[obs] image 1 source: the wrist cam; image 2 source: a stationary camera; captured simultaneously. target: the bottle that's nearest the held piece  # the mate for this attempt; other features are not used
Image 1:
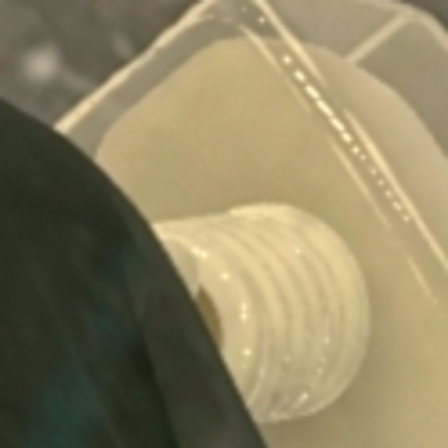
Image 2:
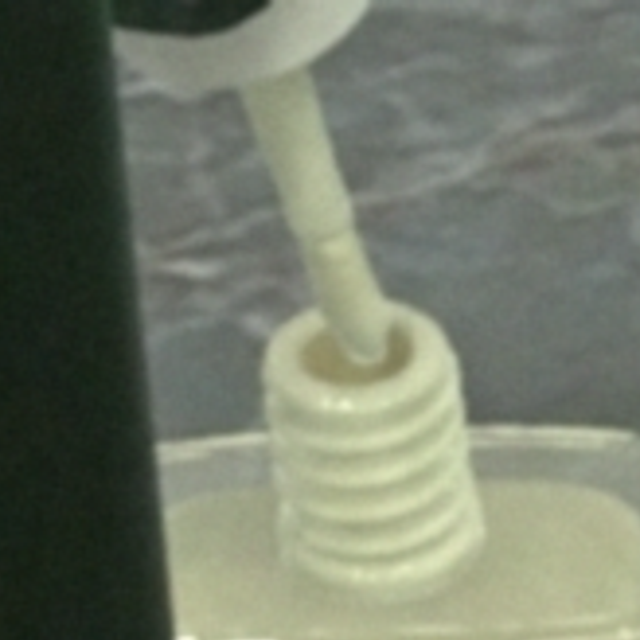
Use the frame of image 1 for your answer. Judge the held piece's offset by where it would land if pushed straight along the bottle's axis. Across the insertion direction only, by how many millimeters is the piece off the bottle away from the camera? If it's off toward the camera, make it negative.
-3 mm

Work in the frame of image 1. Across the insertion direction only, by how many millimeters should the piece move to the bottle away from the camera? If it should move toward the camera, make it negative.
+3 mm

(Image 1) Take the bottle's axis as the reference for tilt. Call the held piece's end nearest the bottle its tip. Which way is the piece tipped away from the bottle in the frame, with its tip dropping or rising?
rising

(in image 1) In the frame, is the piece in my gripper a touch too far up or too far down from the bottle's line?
up

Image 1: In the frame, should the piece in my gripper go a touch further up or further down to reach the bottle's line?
down
